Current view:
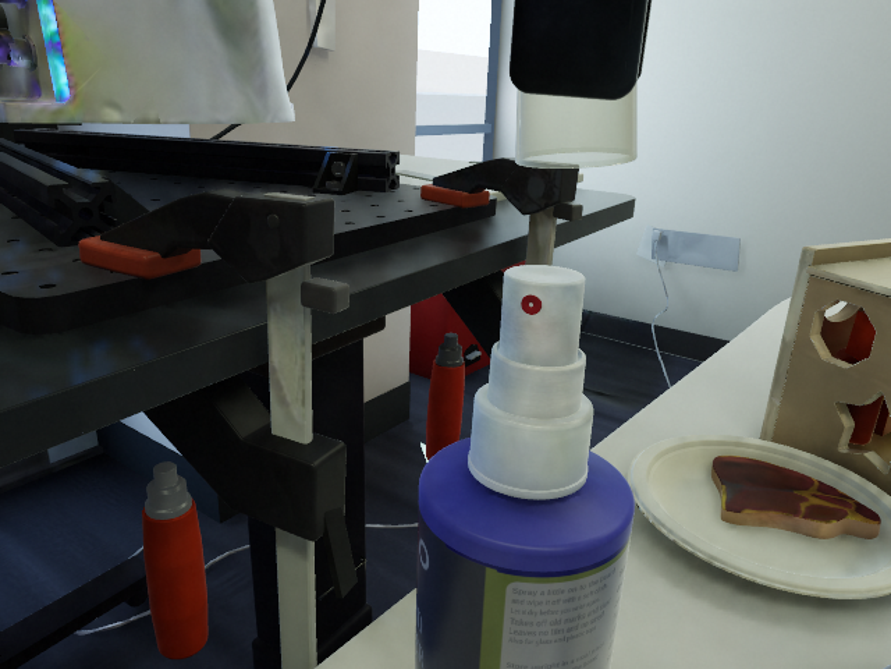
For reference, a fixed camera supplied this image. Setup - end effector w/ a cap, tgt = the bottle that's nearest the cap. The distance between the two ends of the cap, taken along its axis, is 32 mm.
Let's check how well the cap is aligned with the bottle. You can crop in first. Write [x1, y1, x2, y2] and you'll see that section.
[450, 60, 730, 340]
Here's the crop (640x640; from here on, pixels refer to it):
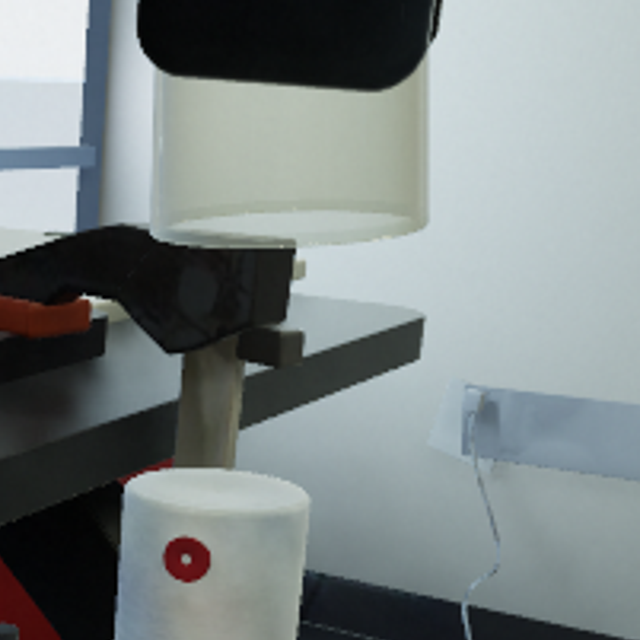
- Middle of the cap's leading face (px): (286, 228)
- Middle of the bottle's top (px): (217, 487)
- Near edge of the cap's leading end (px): (287, 248)
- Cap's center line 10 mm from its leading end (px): (288, 110)
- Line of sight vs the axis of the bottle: 76°
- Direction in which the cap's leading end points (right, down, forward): [0.06, 0.93, 0.37]
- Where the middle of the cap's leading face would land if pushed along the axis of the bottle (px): (261, 482)
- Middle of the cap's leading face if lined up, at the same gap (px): (241, 228)

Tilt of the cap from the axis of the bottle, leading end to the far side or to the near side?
Far side

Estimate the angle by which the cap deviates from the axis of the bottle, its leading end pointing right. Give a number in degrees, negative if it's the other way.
5

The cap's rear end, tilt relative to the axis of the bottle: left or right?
Left

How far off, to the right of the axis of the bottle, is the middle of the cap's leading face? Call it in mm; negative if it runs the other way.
4.0

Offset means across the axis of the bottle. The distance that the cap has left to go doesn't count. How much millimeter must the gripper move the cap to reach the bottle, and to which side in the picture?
4.0 mm to the left
